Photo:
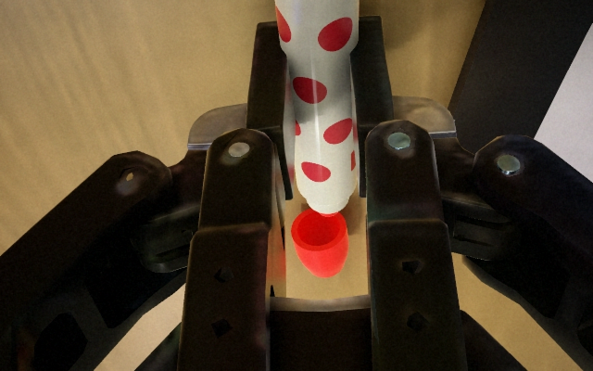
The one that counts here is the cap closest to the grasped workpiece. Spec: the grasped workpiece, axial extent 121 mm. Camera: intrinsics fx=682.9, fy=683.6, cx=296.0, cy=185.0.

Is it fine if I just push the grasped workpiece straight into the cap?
No. Tilt the grasped workpiece's back end 4° left and 7° away from the camera, pivoting on its leading end. Shift the grasped workpiece 4.1 mm left and 2.0 mm away from the camera. Then push it straight in.
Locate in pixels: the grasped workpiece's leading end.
[328, 209]
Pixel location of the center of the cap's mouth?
[318, 228]
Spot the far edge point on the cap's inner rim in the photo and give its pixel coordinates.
[315, 211]
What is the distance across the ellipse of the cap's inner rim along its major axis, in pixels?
43
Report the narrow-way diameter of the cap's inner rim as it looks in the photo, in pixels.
34
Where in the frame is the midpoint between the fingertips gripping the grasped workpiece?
[320, 53]
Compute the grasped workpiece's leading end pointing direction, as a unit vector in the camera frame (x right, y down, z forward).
[0.07, 0.56, 0.82]
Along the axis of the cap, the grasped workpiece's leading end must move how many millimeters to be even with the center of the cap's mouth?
10.5 mm
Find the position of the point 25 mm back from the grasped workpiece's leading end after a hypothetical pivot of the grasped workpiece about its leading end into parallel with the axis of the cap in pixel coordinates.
[317, 151]
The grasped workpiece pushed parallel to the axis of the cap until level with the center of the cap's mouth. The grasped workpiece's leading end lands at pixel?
[332, 230]
